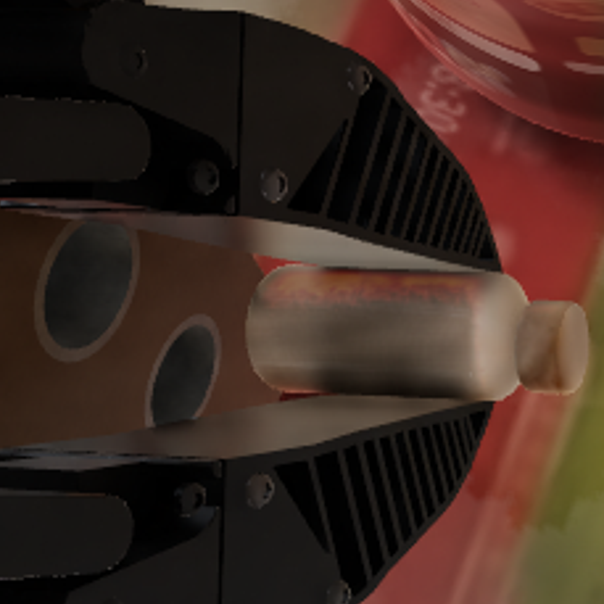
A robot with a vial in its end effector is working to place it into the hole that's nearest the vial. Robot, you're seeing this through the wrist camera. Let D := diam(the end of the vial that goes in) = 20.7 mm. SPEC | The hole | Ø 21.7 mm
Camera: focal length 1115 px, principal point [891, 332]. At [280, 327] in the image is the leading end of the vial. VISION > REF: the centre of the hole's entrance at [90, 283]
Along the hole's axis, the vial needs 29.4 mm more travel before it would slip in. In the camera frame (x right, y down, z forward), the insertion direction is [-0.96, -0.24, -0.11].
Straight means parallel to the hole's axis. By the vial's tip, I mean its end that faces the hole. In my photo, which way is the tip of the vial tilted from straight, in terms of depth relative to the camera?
Away from the camera
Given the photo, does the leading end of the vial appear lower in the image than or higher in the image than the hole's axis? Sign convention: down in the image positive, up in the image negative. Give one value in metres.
0.0000
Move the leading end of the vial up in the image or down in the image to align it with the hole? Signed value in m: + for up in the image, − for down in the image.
0.0000
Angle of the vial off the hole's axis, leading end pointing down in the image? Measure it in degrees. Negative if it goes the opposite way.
10.0
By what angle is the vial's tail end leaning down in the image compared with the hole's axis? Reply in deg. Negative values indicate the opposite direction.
-10.0
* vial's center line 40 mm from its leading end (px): [521, 338]
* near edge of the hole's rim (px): [48, 273]
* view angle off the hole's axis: 61.5 deg
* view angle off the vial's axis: 57.5 deg
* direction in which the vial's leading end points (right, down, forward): [-1.00, -0.04, 0.07]
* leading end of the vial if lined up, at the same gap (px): [280, 327]
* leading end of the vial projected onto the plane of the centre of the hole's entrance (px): [91, 283]
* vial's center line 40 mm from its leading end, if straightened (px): [528, 385]
